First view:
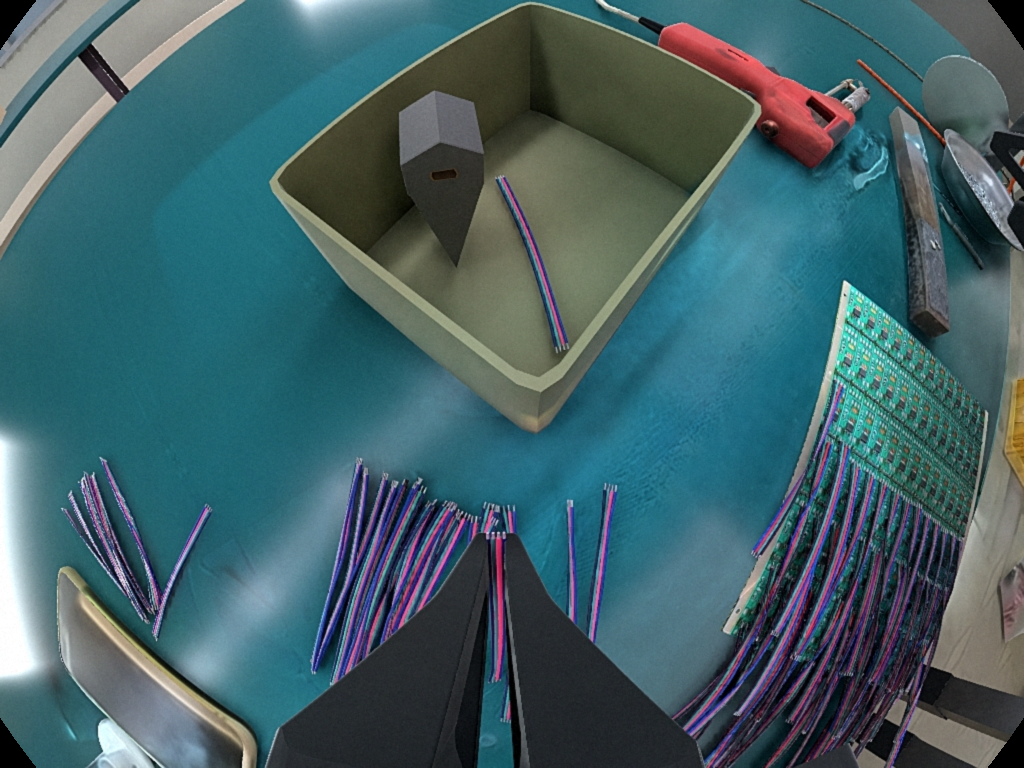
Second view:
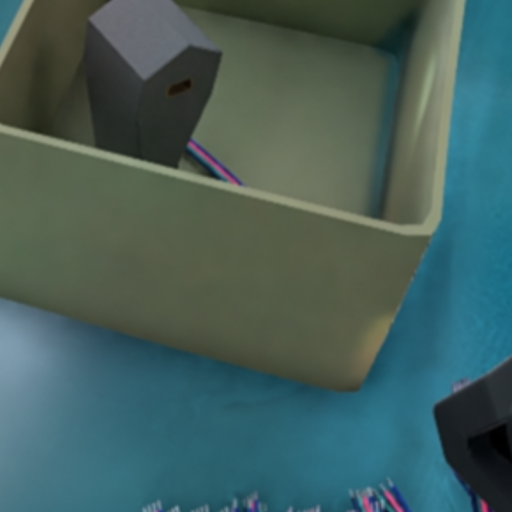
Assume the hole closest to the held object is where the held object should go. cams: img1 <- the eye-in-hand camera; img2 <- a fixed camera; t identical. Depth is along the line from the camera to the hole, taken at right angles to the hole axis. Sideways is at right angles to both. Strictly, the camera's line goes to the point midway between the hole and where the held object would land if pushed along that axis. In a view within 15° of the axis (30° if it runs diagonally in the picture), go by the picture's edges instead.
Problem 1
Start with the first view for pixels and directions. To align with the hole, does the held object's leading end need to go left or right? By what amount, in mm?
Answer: right, 0.1 mm

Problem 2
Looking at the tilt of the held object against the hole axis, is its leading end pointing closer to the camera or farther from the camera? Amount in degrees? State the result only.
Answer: closer, 44 degrees

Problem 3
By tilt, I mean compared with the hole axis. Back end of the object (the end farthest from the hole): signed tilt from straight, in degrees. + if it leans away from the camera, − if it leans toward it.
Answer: 44°

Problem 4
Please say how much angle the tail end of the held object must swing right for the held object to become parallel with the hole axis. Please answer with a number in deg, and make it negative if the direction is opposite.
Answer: 7

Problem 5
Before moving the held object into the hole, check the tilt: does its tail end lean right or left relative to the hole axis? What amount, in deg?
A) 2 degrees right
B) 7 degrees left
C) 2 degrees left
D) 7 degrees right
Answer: B

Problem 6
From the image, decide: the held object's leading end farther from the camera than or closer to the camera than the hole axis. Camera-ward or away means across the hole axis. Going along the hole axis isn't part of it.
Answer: closer
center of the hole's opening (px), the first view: (444, 174)
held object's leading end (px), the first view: (495, 532)
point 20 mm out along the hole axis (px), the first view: (449, 221)
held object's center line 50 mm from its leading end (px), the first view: (495, 629)
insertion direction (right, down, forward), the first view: [-0.17, -0.96, 0.24]
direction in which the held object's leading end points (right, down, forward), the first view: [0.03, -0.88, -0.48]
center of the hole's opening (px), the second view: (179, 87)
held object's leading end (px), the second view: (460, 379)
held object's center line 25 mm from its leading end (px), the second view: (477, 485)
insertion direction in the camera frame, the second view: [-0.53, -0.69, 0.49]
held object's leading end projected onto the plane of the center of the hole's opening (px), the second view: (181, 80)
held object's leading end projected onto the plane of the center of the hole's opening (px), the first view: (443, 169)

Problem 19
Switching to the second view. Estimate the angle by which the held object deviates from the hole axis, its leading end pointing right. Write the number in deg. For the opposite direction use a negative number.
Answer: 32

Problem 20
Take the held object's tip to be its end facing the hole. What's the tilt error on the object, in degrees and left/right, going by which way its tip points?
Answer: 32° right

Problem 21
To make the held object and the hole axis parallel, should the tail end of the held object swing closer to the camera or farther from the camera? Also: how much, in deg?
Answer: closer, 33 degrees

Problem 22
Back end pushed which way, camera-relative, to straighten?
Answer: Toward the camera.
